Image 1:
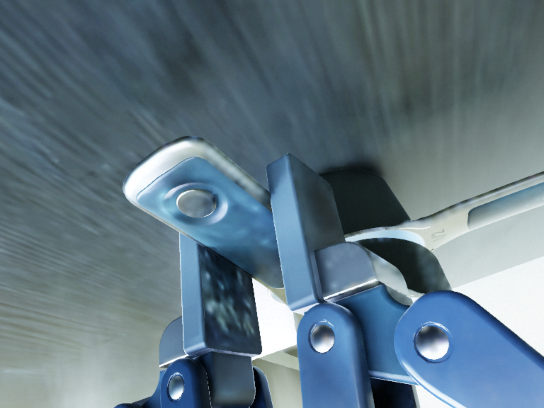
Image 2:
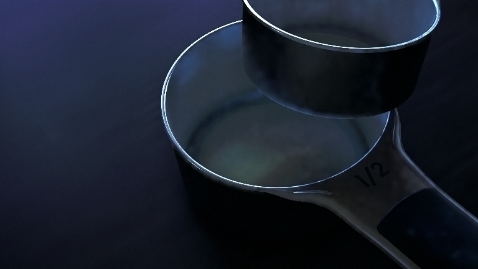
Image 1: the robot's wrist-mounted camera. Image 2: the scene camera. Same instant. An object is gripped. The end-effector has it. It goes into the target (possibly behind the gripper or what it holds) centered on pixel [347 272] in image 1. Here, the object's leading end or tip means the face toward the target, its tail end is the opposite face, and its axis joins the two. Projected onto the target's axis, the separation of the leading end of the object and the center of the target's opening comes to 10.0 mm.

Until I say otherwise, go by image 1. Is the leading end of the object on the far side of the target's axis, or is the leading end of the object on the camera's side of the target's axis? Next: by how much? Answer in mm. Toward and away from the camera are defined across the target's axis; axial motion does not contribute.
14.0 mm to the camera's side
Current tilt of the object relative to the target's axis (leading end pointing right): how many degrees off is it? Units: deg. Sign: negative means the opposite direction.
8
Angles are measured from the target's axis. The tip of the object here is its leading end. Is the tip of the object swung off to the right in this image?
Yes.
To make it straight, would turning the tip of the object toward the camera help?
Yes
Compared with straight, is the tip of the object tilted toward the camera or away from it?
The tip is tilted 14° away from the camera.
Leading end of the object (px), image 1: [368, 277]
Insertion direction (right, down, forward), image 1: [-0.24, -0.81, 0.54]
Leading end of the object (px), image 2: [328, 71]
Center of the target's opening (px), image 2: [276, 97]
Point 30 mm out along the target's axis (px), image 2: [276, 28]
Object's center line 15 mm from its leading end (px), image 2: [335, 28]
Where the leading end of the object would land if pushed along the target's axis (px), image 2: [327, 92]
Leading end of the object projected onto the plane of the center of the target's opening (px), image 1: [359, 255]
